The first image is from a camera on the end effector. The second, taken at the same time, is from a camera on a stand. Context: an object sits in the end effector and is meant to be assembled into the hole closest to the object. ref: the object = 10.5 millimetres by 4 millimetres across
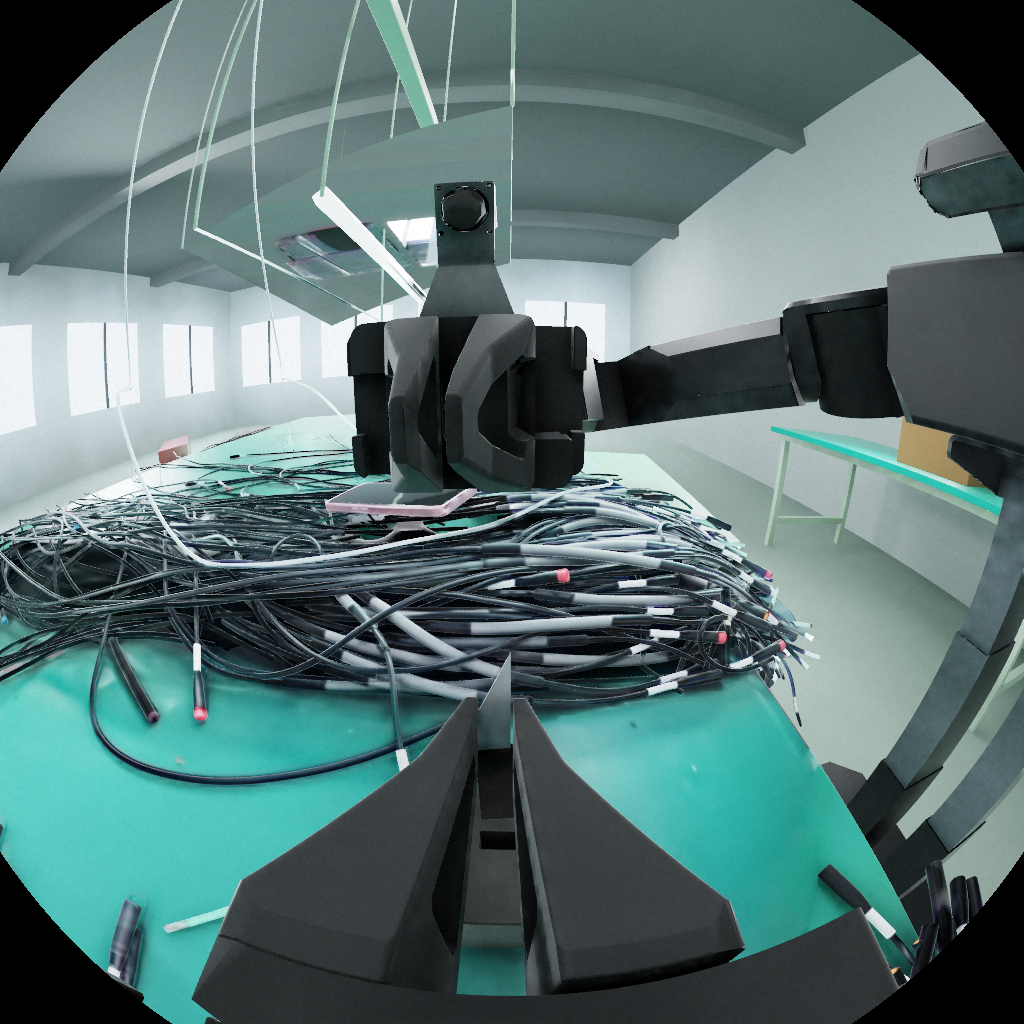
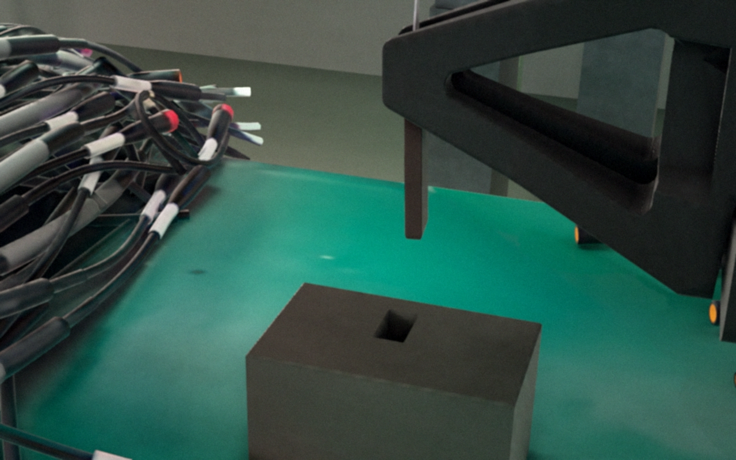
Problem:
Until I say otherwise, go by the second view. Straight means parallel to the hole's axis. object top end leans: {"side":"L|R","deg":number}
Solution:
{"side":"L","deg":3}
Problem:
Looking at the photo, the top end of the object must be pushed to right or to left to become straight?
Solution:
right
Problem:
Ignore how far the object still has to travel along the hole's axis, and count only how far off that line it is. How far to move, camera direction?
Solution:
1.2 mm away from the camera.
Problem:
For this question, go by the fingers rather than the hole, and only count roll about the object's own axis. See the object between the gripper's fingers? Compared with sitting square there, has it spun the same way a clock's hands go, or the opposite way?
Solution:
It has spun the opposite way to a clock's hands, by 6°.
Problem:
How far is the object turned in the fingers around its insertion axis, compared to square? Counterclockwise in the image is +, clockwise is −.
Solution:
6°
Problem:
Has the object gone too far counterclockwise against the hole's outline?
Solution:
Yes
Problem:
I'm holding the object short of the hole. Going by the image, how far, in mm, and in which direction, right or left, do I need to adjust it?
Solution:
3.9 mm, left
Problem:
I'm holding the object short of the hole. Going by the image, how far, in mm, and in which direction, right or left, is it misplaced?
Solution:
3.9 mm, right
